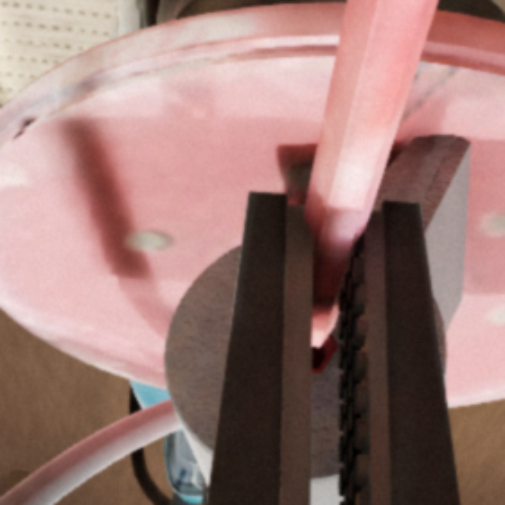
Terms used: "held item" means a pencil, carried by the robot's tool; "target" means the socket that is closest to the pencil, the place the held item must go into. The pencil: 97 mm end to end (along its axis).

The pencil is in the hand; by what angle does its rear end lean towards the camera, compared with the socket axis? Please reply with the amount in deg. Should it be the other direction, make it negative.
8
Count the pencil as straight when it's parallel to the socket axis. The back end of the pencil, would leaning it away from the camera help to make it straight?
Yes
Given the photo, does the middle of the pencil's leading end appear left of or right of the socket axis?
right
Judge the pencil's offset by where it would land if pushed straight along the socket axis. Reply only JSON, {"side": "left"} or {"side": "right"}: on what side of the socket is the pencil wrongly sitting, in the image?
{"side": "right"}
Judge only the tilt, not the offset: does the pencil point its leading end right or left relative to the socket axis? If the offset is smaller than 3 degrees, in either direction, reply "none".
left
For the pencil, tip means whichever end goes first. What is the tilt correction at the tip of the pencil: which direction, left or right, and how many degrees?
Right, 9°
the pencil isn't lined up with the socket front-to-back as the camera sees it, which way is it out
back, away from the camera
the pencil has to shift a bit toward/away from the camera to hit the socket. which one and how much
toward, 1.8 mm
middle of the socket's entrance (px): (303, 345)
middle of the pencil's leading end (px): (307, 324)
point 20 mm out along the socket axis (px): (290, 275)
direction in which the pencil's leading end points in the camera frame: [-0.10, 0.43, 0.90]
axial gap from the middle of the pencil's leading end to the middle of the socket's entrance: 2.7 mm
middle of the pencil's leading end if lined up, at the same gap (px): (302, 337)
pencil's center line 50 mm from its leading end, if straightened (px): (268, 105)
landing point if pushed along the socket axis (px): (309, 333)
